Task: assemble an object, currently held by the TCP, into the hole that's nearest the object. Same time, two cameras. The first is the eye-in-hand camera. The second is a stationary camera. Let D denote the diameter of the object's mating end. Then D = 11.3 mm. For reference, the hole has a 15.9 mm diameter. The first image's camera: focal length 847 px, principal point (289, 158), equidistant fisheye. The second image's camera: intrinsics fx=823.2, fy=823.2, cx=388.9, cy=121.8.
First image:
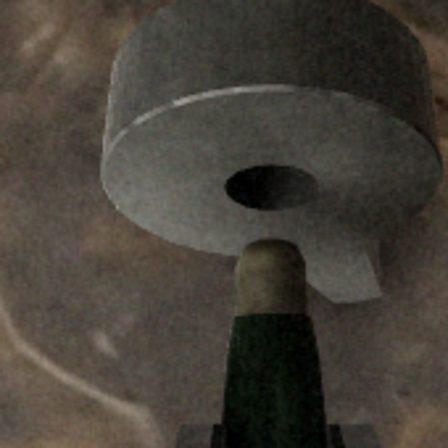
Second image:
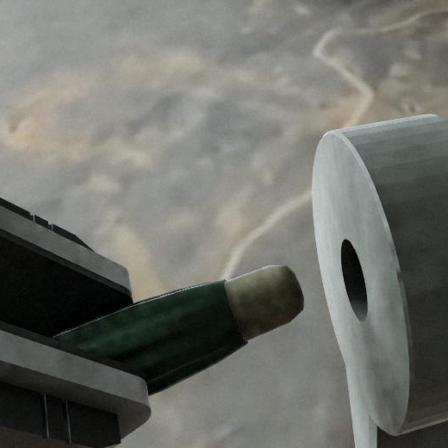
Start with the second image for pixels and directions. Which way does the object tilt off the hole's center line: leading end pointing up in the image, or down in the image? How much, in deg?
Up, 9°
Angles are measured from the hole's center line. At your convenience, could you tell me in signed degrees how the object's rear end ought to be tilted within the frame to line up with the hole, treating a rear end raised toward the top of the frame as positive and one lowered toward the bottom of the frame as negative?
+9°
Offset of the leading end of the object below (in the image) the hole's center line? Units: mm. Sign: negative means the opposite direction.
-1.3
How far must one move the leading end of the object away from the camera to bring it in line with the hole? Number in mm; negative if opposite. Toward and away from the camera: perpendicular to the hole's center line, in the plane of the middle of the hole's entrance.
1.3
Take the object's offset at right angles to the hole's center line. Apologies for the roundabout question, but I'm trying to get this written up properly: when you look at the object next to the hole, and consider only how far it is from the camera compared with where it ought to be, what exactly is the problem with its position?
It's too close to the camera
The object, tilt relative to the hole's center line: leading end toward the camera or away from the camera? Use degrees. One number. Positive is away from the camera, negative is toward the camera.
-12
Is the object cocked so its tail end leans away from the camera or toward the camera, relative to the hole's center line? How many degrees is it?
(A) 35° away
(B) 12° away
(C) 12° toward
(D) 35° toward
B
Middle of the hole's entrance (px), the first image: (272, 188)
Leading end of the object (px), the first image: (271, 239)
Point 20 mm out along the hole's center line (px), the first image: (273, 299)
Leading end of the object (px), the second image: (300, 285)
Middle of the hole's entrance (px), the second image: (353, 280)
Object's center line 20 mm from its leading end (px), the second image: (196, 327)
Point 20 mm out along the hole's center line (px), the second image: (249, 304)
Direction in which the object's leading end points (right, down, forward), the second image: [0.93, -0.35, 0.14]
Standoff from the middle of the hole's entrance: 10.4 mm
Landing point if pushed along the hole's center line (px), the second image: (353, 273)
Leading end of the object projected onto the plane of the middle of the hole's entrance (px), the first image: (270, 183)
